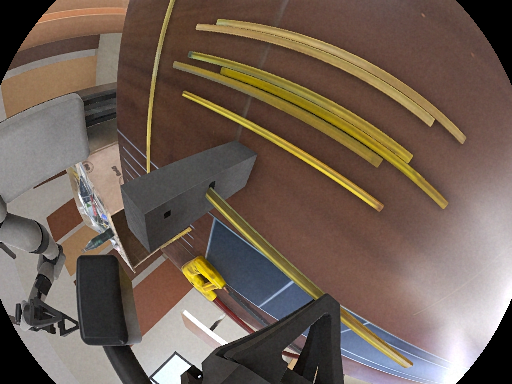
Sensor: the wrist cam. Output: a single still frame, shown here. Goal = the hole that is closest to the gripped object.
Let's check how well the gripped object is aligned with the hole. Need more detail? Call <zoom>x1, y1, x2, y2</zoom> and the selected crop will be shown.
<zoom>160, 150, 260, 250</zoom>
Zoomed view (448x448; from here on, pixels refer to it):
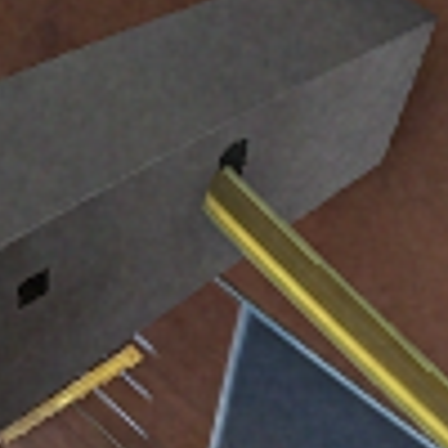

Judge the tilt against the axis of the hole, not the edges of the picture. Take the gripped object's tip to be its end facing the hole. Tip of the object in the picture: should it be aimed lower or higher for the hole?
lower

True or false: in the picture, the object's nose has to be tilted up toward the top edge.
False

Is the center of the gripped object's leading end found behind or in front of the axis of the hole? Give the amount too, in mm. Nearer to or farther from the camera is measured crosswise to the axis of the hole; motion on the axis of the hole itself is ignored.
in front, 2.6 mm
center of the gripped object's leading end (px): (216, 189)
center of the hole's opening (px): (230, 170)
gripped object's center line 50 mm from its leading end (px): (426, 397)
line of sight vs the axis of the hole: 65°
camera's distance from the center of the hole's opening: 15.0 cm
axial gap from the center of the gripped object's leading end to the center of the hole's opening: 1.3 mm
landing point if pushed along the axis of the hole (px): (210, 185)
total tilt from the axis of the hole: 7°
